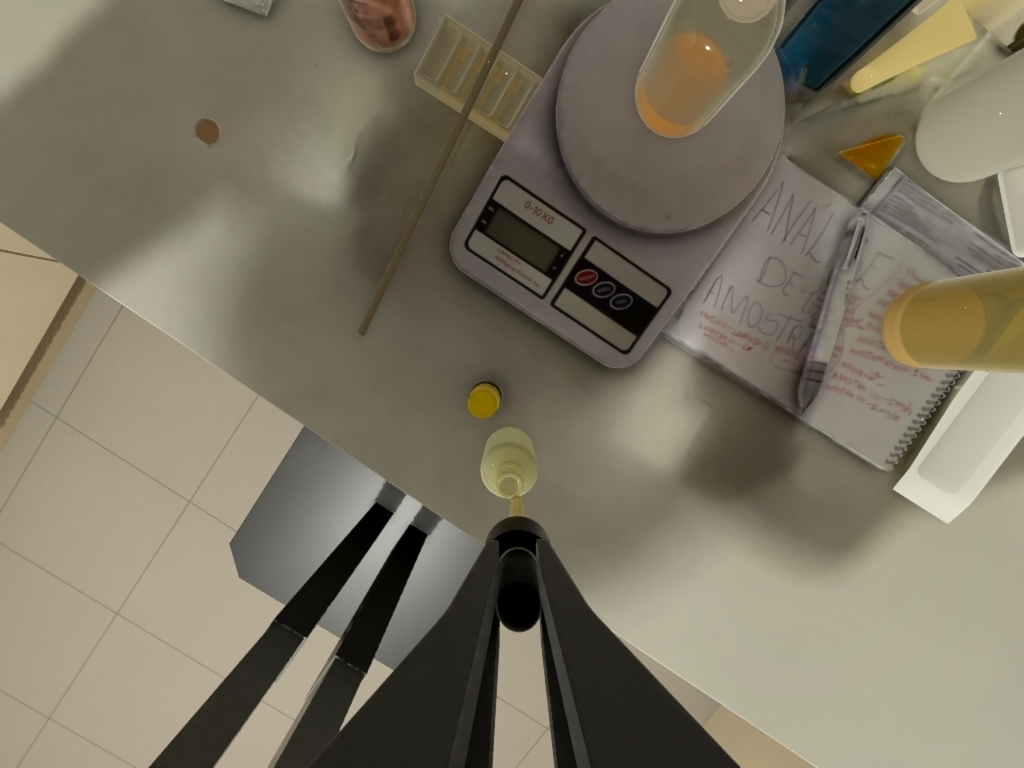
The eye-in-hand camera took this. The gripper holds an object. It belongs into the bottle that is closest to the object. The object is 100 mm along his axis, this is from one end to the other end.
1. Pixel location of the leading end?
[516, 499]

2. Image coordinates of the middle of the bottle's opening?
[509, 485]

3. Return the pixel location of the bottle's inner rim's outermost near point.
[509, 476]

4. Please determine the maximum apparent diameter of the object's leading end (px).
11 px

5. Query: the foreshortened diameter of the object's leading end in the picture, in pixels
10 px

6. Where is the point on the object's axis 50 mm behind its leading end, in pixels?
[517, 536]

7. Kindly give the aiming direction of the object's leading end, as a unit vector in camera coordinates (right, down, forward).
[0.01, 0.05, 1.00]

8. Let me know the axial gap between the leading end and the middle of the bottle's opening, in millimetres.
28.5 mm

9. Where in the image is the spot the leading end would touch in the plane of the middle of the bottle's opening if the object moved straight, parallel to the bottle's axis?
[515, 479]

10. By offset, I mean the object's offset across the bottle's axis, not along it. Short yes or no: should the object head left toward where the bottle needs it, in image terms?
Yes

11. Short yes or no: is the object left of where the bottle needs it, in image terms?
No

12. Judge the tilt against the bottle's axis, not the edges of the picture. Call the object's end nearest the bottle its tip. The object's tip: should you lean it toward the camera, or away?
toward

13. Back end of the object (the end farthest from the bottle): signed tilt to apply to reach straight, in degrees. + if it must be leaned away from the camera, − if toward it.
9°

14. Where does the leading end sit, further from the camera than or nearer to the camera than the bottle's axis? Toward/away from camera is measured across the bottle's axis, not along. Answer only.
Nearer

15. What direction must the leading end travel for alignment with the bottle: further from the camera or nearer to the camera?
Further

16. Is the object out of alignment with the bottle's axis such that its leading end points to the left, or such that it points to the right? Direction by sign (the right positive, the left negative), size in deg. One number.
1

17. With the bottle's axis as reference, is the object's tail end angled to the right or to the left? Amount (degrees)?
Left, 1 degree

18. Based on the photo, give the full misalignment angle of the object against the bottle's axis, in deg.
9 degrees
